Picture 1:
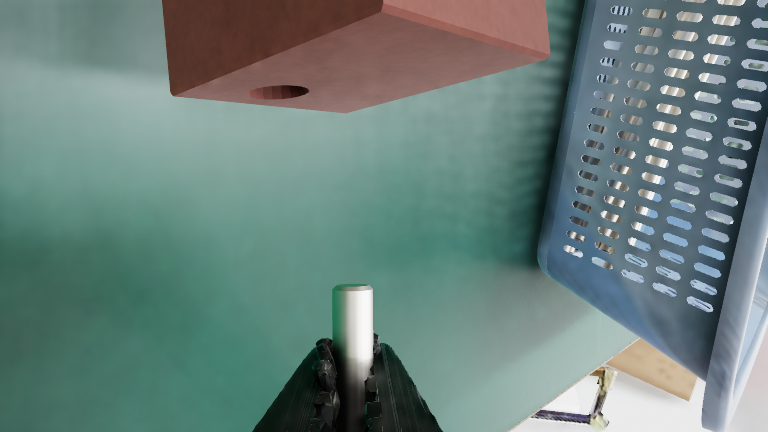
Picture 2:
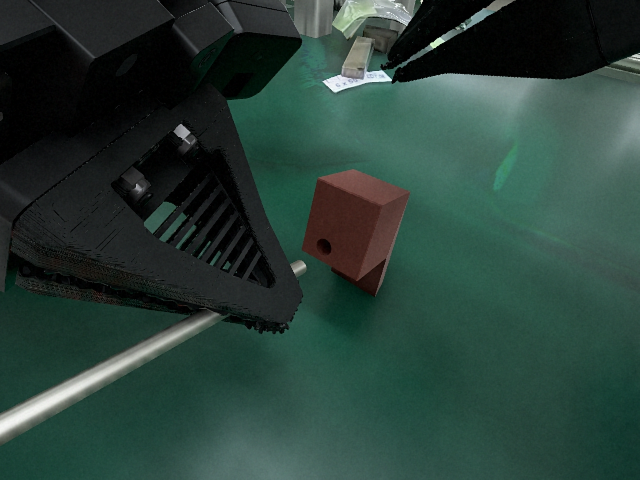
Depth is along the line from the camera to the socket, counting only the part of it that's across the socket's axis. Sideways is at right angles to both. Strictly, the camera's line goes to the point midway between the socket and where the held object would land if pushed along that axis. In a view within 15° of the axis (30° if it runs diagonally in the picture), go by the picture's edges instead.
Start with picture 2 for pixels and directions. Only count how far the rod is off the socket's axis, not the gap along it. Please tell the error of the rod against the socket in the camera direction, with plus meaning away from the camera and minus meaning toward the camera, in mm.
-7.8 mm

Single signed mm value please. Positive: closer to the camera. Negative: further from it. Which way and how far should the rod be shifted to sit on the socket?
-7.8

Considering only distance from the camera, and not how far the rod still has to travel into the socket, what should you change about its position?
Move it farther from the camera

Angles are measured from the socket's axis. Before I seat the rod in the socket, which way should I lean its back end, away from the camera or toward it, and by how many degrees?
Toward the camera, by 5 degrees.
